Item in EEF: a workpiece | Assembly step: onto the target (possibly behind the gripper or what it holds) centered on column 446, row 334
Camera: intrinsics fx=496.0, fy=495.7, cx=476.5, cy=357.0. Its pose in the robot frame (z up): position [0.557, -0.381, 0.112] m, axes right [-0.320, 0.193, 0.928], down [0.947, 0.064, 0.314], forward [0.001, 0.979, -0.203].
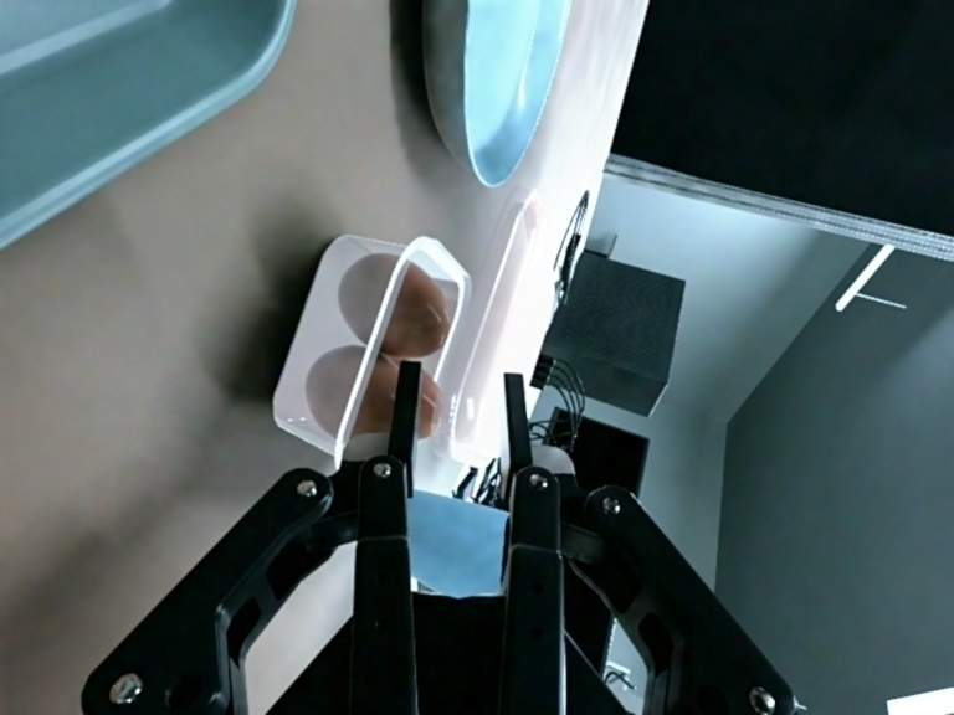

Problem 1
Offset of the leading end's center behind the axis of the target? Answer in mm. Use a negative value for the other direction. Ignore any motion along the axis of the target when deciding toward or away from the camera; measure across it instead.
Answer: -3.0
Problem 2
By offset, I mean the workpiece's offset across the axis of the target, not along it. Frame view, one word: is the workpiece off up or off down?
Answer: up
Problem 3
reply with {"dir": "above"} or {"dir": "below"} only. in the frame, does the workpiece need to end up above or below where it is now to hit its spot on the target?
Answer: {"dir": "below"}
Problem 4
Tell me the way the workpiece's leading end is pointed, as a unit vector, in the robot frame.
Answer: [0.05, 0.05, -1.00]
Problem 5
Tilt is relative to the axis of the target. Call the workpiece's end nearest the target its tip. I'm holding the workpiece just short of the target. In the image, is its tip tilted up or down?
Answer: Down
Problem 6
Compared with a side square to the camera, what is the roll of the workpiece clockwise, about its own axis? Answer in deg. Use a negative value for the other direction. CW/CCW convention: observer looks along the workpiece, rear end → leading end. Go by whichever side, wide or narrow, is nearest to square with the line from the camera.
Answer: 14.5
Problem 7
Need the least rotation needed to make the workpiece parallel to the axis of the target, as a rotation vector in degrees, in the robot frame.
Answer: [-3, 3, 0]
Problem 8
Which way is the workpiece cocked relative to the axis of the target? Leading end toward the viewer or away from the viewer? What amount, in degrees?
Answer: Away, 2.6 degrees
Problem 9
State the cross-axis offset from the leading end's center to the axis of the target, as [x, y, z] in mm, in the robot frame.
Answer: [3.1, 3.1, 0.0]
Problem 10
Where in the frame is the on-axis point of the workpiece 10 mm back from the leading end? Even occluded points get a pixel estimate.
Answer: (519, 348)
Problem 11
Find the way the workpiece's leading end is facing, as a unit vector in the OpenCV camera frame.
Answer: [-0.93, -0.26, 0.25]
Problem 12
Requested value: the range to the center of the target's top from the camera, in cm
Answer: 21.0 cm
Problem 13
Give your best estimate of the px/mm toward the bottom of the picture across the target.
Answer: 2.4
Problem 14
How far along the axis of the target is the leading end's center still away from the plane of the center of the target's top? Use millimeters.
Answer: 21.6 mm
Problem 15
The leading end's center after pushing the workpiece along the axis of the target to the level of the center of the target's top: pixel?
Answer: (447, 326)
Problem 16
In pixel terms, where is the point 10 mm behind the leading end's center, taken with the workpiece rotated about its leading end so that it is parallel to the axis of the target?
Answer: (518, 349)
